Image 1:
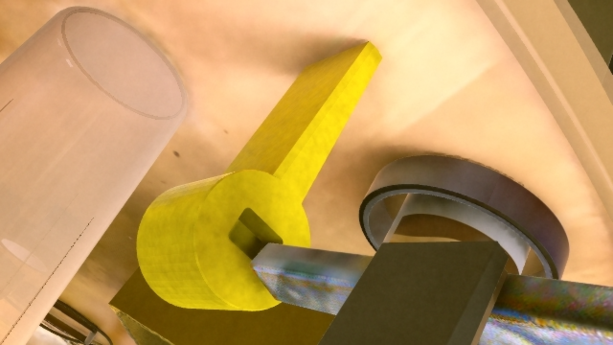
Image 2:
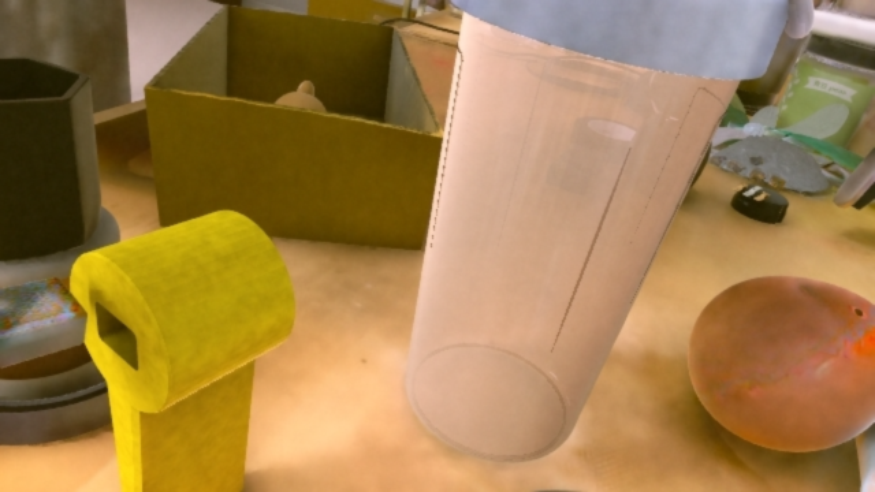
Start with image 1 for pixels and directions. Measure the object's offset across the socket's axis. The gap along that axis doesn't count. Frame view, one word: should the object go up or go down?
up

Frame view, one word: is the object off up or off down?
down

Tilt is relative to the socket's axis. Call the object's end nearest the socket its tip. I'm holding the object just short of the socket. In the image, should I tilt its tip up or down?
Down

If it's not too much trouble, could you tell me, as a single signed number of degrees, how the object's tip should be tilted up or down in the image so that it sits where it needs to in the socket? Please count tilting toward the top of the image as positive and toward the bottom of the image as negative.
-7°

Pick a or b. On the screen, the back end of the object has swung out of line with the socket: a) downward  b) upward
a

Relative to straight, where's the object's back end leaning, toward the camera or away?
It's leaning toward the camera.

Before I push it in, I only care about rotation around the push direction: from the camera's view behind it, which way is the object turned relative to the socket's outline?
Clockwise

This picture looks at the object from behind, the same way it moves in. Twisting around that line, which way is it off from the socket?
Clockwise.

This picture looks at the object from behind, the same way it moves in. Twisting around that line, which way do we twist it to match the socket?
Counterclockwise.
